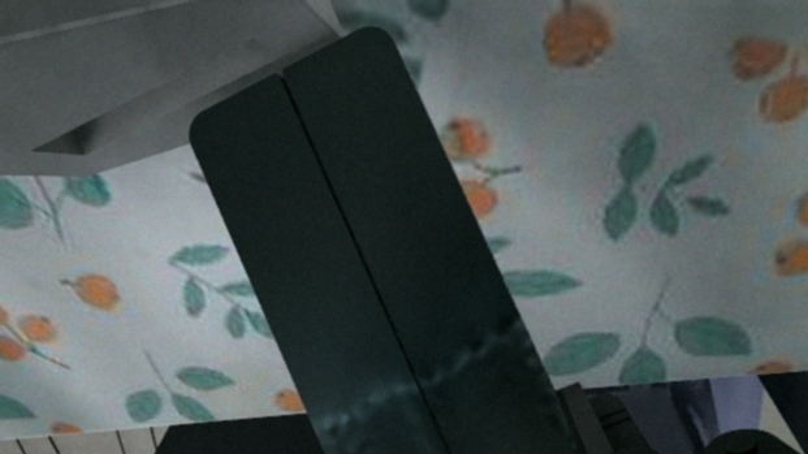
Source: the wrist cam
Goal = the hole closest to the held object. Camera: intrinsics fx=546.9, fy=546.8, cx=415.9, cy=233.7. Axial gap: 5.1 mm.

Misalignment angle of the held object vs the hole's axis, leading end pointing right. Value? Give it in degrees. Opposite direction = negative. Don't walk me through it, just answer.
0
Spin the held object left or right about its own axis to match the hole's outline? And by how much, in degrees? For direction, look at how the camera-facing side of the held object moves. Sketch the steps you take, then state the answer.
Across its leading end, its midline runs from [204, 123] to [379, 32]
Matched to the hole, that would run from [205, 123] to [378, 31]
So it's rolled about 1° right
=> 1 degree left
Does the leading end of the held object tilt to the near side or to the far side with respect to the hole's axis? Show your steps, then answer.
If it were straight, the held object would be seen about 73° from end-on
It's seen about 68° from end-on
Its rear end leans 73 - 68 = 5° to the near side, so its leading end points to the far side
=> far side
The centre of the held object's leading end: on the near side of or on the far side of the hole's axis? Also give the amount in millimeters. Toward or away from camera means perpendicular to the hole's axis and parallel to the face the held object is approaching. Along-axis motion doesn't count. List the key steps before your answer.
Leading end at [289, 78], hole at [160, 102]
Gap along the axis ≈ 5.1 mm
Pushed straight in, it lands at [282, 61]
Its miss has a component of 2.0 px to the far side
Scale that way ≈ 1.31 px/mm
Offset = 2.0 / 1.31 = 1.5 mm
=> 1.5 mm to the far side
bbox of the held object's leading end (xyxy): [189, 21, 384, 128]
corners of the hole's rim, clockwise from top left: [30, 151], [252, 38], [281, 56], [84, 155]
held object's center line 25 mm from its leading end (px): [325, 159]
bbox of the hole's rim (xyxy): [30, 38, 281, 155]
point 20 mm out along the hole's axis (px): [191, 172]
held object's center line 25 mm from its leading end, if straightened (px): [325, 161]
